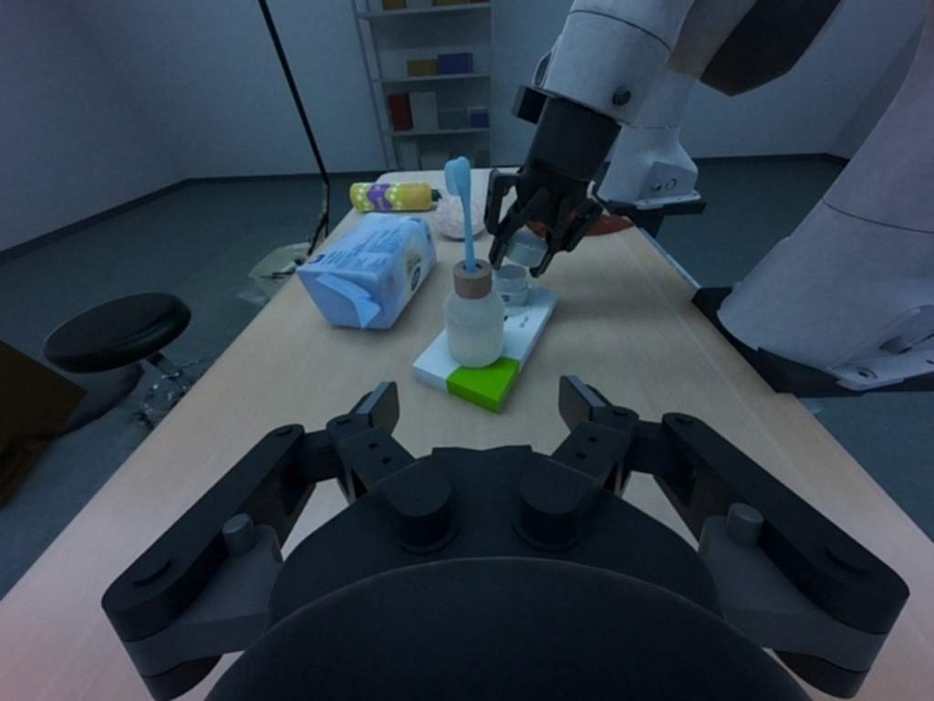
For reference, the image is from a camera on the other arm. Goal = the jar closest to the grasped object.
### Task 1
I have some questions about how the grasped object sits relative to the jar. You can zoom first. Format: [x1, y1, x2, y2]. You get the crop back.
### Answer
[470, 220, 580, 330]
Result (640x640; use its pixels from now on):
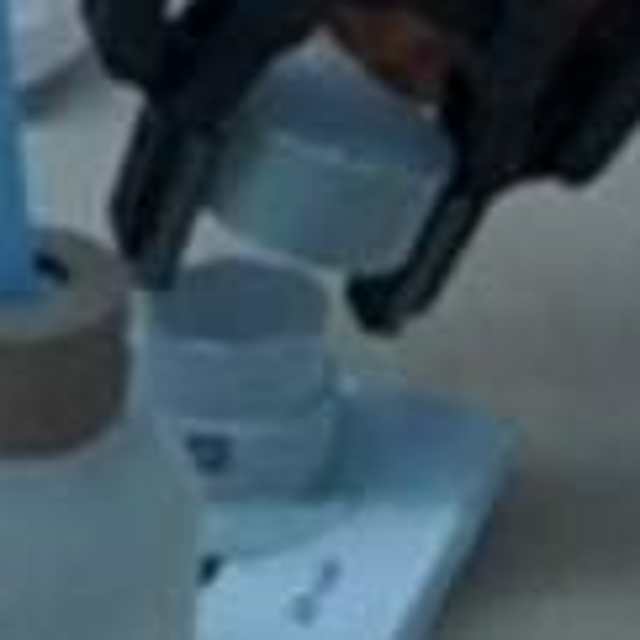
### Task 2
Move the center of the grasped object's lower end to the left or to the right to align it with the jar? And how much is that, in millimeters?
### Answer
left, 11.9 mm
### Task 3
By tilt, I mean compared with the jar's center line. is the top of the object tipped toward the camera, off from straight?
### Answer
no
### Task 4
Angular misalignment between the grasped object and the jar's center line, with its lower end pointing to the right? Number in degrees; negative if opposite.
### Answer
-18
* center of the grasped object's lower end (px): [295, 208]
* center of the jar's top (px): [233, 300]
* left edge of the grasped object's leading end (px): [182, 167]
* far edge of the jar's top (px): [239, 252]
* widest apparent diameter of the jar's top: 190 px
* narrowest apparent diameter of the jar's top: 98 px
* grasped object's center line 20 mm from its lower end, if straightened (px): [303, 120]
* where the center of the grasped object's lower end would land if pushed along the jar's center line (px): [286, 299]
